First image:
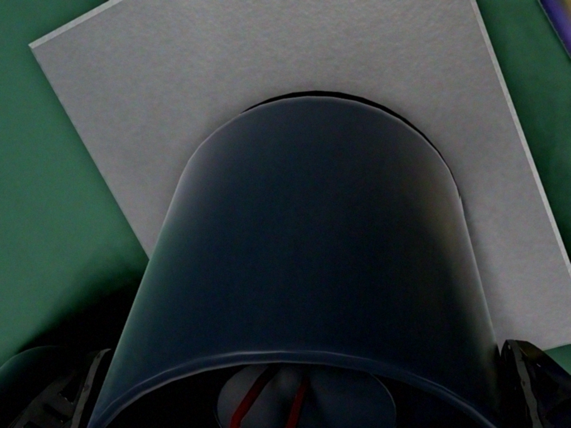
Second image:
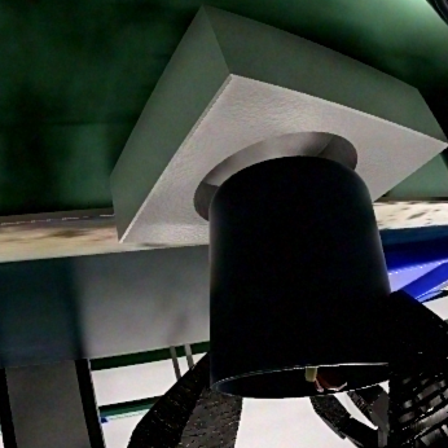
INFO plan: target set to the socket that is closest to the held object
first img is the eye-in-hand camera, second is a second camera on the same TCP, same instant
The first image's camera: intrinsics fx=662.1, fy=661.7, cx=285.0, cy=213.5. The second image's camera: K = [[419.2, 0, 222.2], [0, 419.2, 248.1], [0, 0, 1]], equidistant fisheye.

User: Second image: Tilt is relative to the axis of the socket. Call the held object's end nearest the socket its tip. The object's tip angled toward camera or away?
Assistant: away
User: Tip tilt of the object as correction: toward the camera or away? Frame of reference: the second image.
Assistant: As correction, the tip should be tilted 10° toward the camera.
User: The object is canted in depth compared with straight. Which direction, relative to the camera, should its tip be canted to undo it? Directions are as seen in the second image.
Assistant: Toward the camera
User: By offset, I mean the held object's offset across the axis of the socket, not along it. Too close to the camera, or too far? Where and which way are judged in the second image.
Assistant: Too far.
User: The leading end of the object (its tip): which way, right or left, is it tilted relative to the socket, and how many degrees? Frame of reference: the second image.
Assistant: Right, 10°
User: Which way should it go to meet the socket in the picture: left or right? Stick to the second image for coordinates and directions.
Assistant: Left
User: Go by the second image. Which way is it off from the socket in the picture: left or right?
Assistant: Right
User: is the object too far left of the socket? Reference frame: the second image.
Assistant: no
